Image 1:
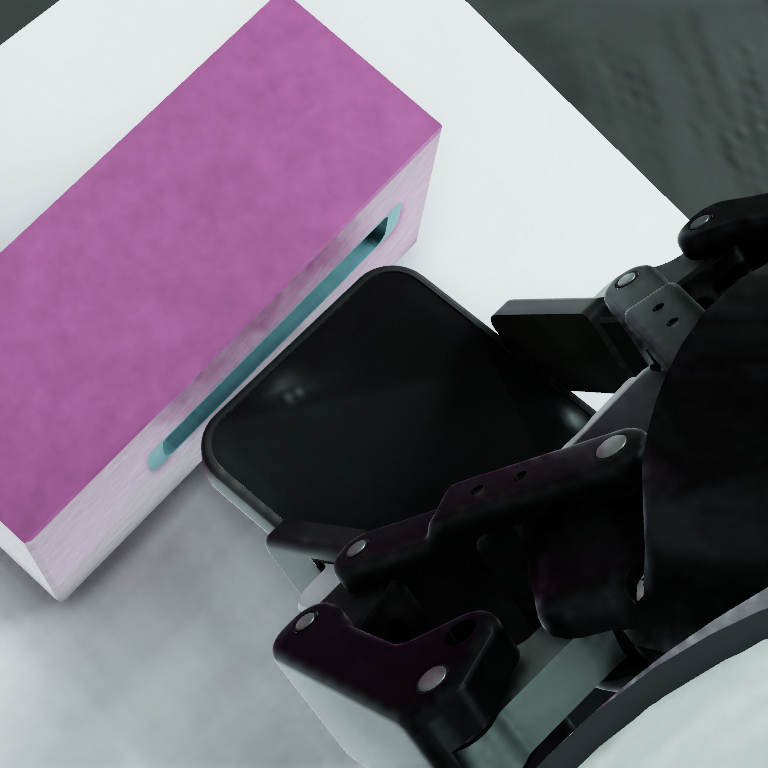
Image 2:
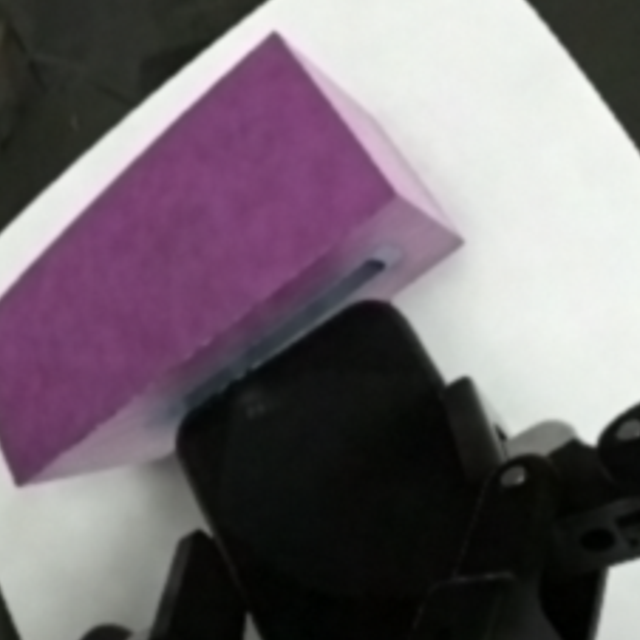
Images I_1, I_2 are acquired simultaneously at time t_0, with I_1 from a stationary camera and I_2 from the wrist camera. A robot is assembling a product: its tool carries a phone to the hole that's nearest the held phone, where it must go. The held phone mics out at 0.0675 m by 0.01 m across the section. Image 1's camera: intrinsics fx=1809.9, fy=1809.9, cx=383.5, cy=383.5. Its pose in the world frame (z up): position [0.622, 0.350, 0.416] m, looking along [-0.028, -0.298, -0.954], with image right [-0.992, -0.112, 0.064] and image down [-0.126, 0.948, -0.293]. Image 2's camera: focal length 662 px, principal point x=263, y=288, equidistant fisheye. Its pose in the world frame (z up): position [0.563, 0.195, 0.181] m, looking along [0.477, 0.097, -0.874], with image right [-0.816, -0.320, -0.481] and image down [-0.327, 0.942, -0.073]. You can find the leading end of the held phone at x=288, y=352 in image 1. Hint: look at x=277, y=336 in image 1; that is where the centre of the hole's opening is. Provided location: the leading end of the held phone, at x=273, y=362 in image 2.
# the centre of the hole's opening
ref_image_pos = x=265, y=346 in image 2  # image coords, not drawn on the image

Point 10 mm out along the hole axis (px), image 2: x=285, y=381
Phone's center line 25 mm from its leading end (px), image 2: x=319, y=449
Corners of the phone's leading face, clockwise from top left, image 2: x=176, y=417, x=363, y=293, x=375, y=302, x=195, y=420
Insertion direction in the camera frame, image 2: [-0.48, -0.81, 0.33]
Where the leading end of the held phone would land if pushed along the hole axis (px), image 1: x=275, y=341
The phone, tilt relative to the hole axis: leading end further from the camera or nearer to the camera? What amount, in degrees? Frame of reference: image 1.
6° further
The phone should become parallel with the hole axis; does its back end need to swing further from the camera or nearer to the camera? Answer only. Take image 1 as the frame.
Further
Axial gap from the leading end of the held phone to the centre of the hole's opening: 0.0039 m
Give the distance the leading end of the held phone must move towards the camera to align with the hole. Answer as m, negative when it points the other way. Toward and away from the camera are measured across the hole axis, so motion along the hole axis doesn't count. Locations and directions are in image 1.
0.0013
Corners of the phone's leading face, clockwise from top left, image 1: x=196, y=428, x=375, y=260, x=372, y=281, x=198, y=448
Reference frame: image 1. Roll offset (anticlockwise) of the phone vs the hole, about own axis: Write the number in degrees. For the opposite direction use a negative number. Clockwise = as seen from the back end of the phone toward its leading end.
-7
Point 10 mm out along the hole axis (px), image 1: x=311, y=365
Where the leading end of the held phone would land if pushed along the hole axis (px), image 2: x=266, y=348
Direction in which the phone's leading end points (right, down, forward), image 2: [-0.42, -0.79, 0.44]
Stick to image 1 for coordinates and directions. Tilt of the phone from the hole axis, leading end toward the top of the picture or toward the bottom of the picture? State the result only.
Down
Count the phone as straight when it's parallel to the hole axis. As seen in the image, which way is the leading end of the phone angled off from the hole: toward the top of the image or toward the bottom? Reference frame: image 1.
bottom
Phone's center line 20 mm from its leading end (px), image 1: x=355, y=407
